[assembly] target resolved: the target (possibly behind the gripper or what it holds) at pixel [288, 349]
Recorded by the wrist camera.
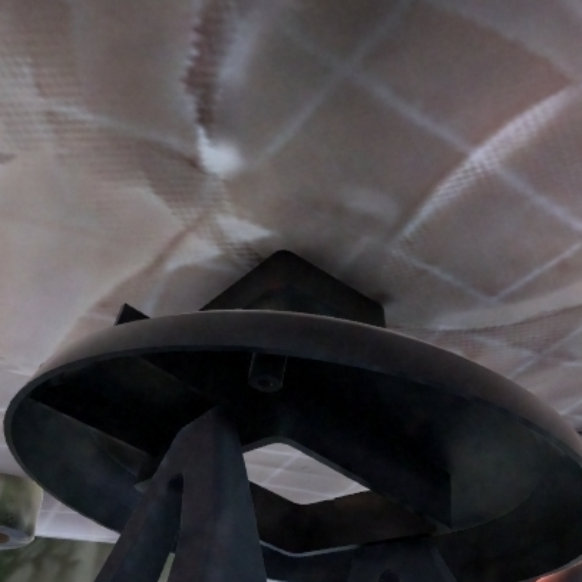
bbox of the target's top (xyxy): [181, 282, 395, 400]

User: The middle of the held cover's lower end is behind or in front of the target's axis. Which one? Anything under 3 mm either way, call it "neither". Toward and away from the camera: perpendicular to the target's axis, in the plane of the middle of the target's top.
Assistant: in front

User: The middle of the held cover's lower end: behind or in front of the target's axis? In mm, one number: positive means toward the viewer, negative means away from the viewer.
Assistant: 22.3
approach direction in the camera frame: [-0.03, -0.80, 0.60]
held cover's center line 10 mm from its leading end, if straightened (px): [296, 491]

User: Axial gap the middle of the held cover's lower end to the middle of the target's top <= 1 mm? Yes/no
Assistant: no

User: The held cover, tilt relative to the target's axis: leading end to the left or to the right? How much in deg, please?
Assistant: right, 10°

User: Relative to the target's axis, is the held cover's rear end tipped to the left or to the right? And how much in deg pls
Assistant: left, 10°
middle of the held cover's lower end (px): [295, 450]

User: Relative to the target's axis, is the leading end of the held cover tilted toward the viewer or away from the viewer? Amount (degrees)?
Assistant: away, 1°
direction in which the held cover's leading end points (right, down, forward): [0.15, -0.78, 0.61]
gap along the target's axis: 42.7 mm
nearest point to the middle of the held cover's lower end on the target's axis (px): [291, 485]
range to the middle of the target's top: 19.1 cm
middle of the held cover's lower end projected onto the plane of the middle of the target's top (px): [290, 305]
